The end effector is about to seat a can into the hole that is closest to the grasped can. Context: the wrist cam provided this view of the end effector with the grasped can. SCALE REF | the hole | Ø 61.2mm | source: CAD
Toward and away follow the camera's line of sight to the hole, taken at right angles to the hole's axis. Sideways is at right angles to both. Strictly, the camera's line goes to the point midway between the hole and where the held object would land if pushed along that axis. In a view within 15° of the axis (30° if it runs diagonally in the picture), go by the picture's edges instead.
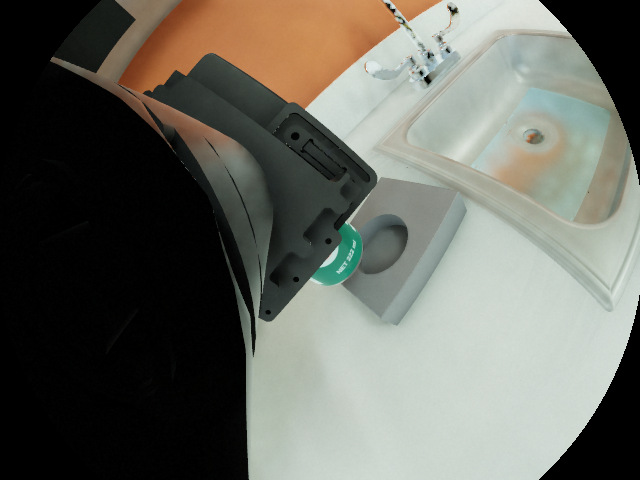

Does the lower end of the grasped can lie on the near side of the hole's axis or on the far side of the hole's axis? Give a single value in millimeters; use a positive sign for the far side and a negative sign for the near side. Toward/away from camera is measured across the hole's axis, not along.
7.2
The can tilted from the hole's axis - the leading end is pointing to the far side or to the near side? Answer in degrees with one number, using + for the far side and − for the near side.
1
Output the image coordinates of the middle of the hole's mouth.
[377, 242]
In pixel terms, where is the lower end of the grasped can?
[340, 258]
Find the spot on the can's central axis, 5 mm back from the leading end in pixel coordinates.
[336, 256]
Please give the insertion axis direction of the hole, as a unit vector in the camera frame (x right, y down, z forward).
[0.69, 0.48, 0.55]
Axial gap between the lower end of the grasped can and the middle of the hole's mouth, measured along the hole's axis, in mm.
16.9 mm
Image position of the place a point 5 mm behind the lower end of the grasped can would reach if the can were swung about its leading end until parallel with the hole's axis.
[336, 256]
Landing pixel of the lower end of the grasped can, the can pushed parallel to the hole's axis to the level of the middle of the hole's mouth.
[351, 266]
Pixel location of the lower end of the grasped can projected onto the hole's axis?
[366, 233]
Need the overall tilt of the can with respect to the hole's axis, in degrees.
1
